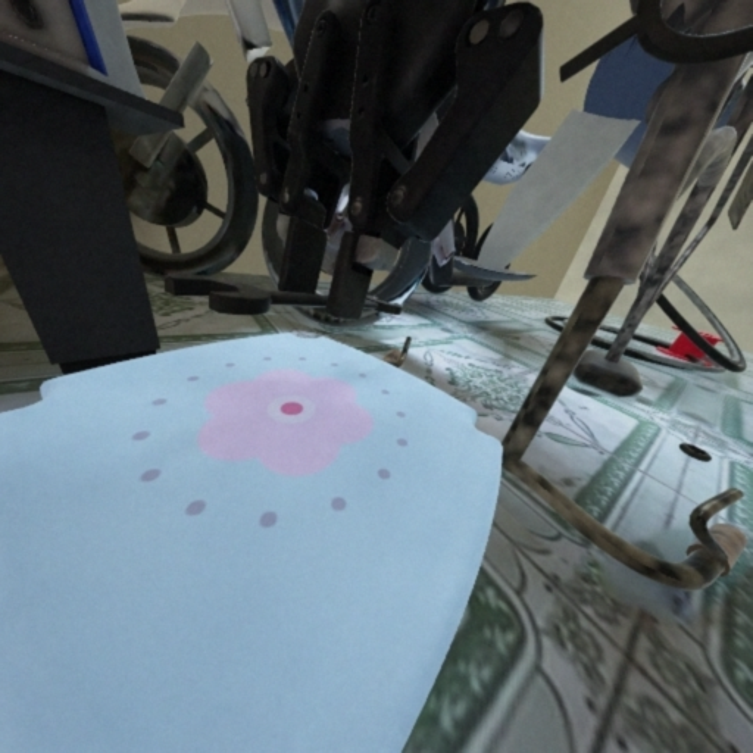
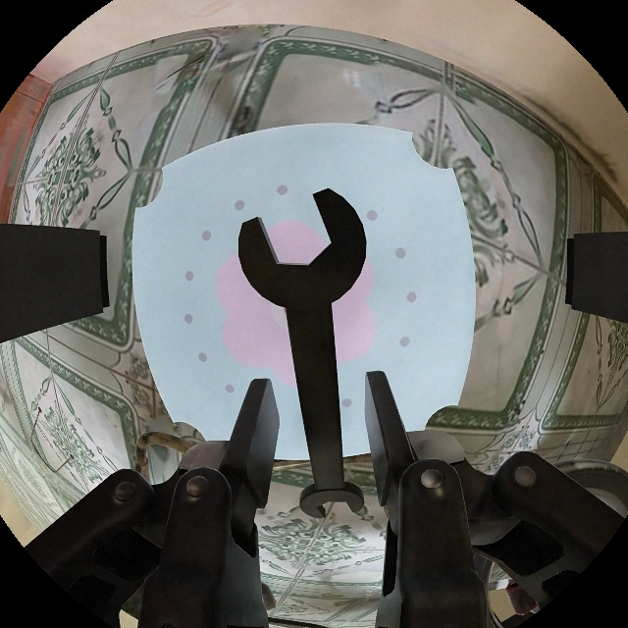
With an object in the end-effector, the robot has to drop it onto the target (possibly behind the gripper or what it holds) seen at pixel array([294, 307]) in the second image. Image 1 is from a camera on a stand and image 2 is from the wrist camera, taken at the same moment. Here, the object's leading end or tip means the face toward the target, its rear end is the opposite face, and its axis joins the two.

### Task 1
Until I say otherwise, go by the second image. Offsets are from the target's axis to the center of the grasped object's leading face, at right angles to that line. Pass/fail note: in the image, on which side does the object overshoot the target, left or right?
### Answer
Right

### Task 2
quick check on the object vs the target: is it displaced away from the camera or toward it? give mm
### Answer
away from the camera, 25 mm

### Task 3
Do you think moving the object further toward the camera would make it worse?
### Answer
No

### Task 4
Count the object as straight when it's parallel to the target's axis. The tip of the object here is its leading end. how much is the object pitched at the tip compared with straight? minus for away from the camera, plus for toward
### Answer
+7°

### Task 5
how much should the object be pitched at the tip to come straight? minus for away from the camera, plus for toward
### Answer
-7°

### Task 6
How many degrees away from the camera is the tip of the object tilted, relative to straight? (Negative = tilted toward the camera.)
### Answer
-7°
